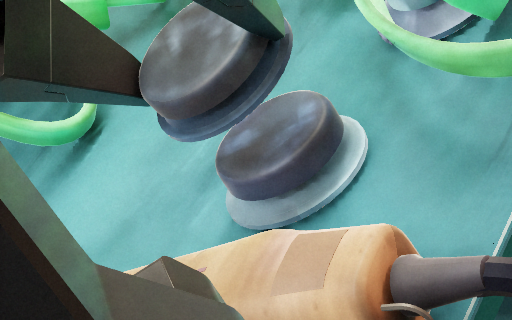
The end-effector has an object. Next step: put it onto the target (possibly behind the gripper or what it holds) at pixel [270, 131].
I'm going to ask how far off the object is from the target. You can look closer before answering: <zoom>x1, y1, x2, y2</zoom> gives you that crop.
<zoom>100, 0, 370, 270</zoom>
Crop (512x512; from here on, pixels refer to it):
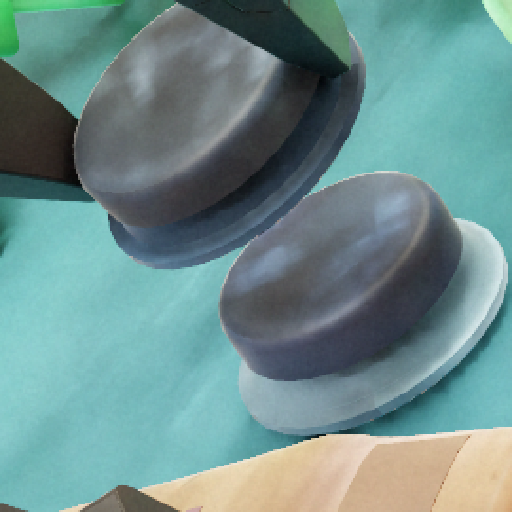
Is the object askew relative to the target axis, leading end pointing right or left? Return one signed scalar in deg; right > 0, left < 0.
9
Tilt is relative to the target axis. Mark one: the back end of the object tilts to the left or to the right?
left
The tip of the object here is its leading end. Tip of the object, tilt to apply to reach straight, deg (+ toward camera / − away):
4°
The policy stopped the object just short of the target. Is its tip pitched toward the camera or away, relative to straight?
Its tip is pitched away from the camera.
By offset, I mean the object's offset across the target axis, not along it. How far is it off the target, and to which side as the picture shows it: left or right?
2.0 mm to the left
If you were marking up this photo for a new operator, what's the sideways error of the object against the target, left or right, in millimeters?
Left, 2.0 mm
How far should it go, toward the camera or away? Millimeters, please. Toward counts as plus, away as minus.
-4.0 mm
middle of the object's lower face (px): (240,146)
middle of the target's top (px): (322,249)
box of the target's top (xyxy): [217, 166, 429, 334]
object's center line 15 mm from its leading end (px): (189,94)
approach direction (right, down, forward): [0.49, 0.72, 0.50]
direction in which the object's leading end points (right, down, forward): [0.59, 0.59, 0.55]
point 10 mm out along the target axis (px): (295,209)
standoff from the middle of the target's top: 29.1 mm
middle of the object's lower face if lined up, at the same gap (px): (244,132)
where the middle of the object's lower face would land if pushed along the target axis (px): (319,264)
